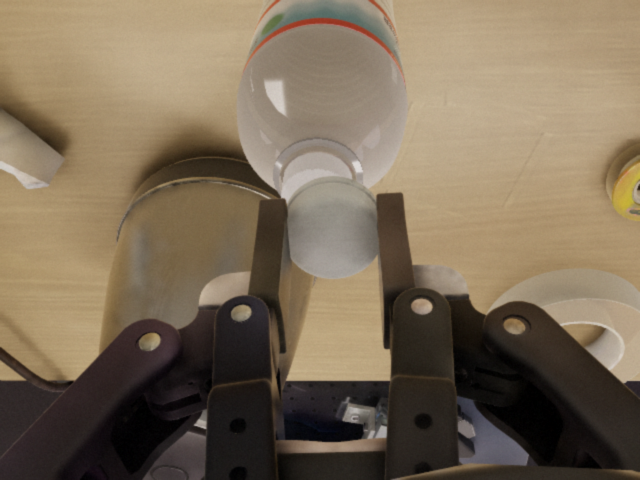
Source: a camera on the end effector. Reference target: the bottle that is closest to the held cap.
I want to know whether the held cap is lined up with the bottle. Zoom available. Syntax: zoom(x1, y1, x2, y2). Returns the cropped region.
zoom(250, 110, 430, 290)
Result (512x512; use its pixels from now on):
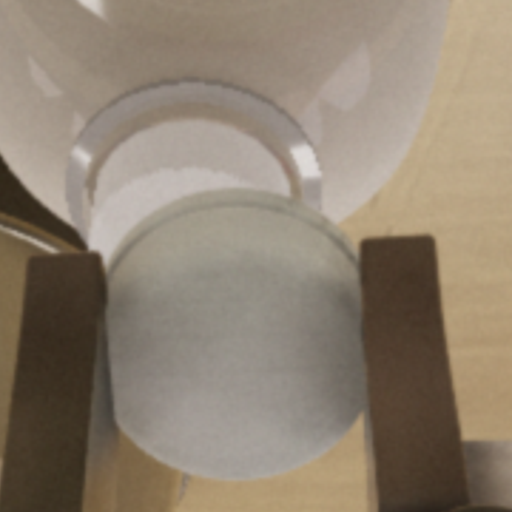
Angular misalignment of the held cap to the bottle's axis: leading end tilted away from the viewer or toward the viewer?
Away
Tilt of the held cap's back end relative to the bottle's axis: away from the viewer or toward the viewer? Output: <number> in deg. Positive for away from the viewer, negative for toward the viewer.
-9
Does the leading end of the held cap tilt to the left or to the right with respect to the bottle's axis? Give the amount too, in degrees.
0°
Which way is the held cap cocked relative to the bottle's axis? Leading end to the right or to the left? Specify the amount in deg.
0°
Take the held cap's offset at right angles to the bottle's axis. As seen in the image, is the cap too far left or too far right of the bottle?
Too far right
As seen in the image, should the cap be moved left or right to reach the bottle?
Left
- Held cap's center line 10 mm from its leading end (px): (235, 364)
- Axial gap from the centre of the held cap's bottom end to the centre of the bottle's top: 13.7 mm
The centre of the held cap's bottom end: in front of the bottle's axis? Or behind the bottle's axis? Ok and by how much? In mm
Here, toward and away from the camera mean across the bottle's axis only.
3.3 mm in front
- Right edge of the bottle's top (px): (293, 256)
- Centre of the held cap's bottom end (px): (235, 311)
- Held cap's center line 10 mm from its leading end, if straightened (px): (233, 377)
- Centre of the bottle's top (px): (190, 252)
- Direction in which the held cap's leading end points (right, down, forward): [0.02, -0.54, 0.84]
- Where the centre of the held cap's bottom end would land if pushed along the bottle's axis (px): (237, 229)
